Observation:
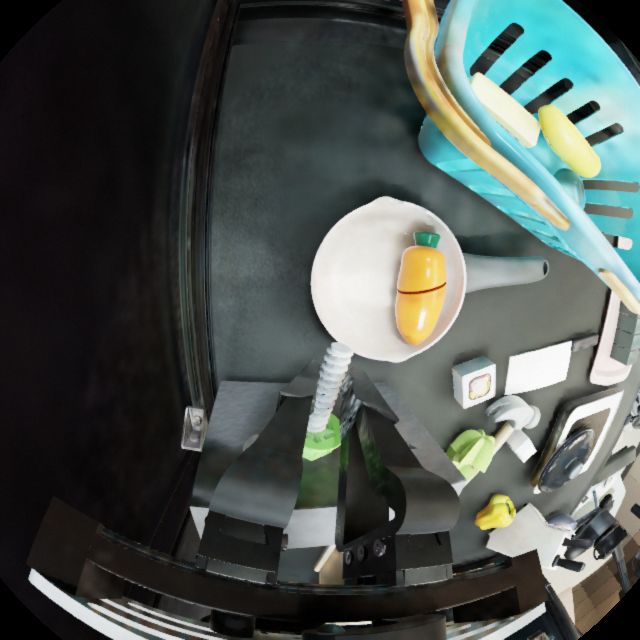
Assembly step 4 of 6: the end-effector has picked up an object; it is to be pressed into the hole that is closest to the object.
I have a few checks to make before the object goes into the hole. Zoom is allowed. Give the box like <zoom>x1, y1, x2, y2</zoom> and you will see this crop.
<zoom>190, 300, 460, 570</zoom>
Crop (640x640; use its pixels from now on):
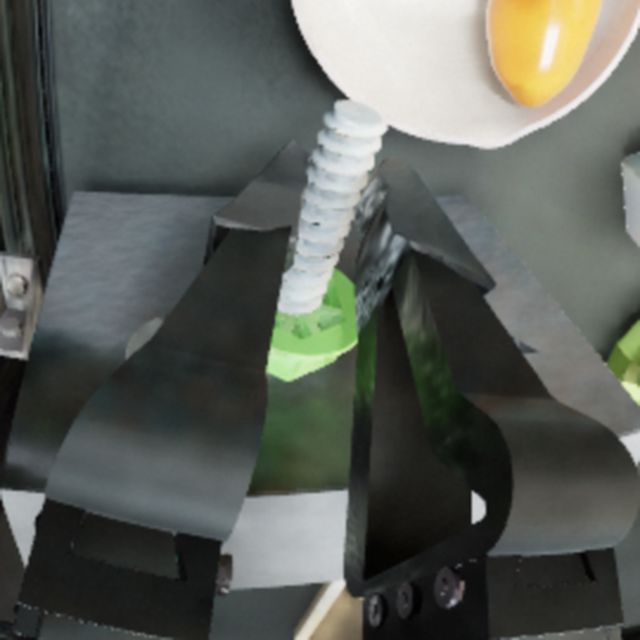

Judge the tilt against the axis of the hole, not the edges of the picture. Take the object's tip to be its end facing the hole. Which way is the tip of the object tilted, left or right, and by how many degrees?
Left, 9.2 degrees

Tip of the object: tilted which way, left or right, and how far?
9.2° to the left

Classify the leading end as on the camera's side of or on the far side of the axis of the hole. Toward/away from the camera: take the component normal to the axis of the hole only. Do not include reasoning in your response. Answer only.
Camera's side

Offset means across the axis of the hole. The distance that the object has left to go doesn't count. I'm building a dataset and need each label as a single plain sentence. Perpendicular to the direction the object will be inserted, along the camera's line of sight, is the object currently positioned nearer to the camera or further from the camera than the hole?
It is positioned nearer to the camera.

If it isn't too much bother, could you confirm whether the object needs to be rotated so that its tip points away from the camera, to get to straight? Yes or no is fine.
No

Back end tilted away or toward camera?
toward
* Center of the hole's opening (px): (199, 354)
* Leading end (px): (279, 337)
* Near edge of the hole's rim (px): (192, 404)
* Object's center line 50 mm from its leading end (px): (343, 156)
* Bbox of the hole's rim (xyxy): [126, 310, 271, 405]
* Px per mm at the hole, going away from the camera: 2.7
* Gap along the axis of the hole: 11 mm
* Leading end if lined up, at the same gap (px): (199, 318)
